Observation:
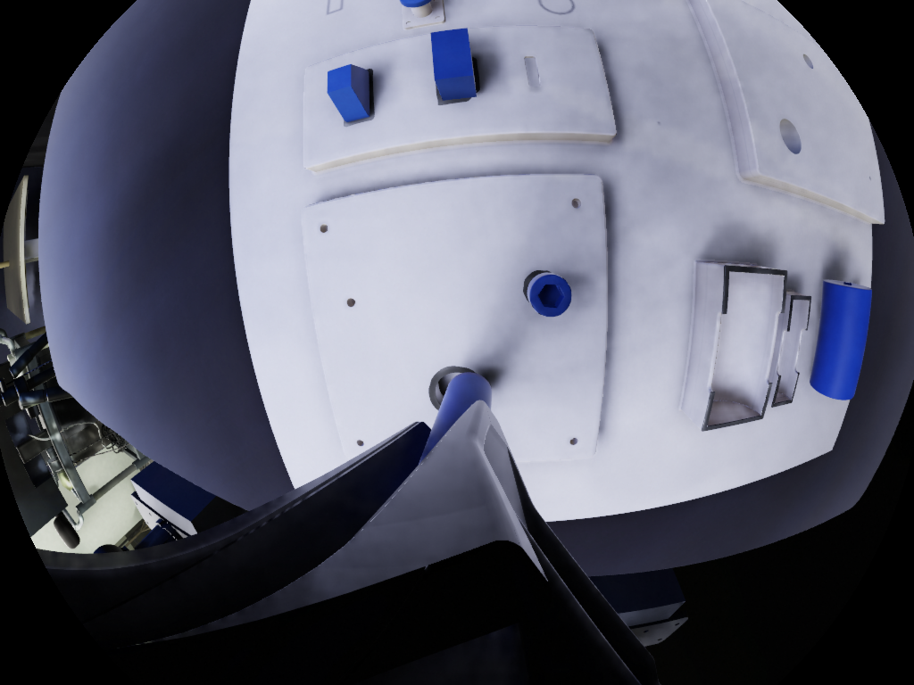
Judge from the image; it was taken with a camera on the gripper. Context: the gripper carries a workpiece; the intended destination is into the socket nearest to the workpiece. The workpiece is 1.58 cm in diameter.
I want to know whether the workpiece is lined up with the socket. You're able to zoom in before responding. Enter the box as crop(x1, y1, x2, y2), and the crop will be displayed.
crop(420, 320, 540, 440)
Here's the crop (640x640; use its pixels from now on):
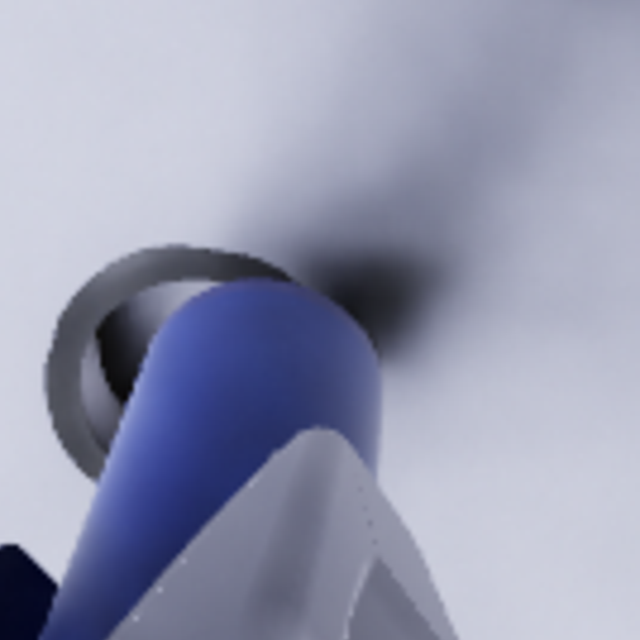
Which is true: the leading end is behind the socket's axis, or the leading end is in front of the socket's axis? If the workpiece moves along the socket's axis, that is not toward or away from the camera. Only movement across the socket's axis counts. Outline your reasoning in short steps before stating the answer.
Leading end at (263, 387), socket at (199, 393)
Gap along the axis ≈ 6.5 mm
Pushed straight in, it lands at (270, 348)
Its miss has a component of 60.5 px toward the viewer
Scale that way ≈ 13.01 px/mm
Offset = 60.5 / 13.01 = 4.7 mm
Final answer: in front
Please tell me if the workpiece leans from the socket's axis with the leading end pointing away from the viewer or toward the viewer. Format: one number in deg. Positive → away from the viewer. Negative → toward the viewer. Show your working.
If it were straight, the workpiece would be seen about 25° from end-on
It's seen about 26° from end-on
Its rear end leans 26 - 25 = 1° away from the viewer, so its leading end points toward the viewer
Final answer: -1
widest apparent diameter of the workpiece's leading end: 241 px
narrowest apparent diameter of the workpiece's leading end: 215 px
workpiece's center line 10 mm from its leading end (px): (248, 458)
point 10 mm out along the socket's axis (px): (181, 459)
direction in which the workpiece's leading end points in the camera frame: [0.13, -0.28, 0.95]
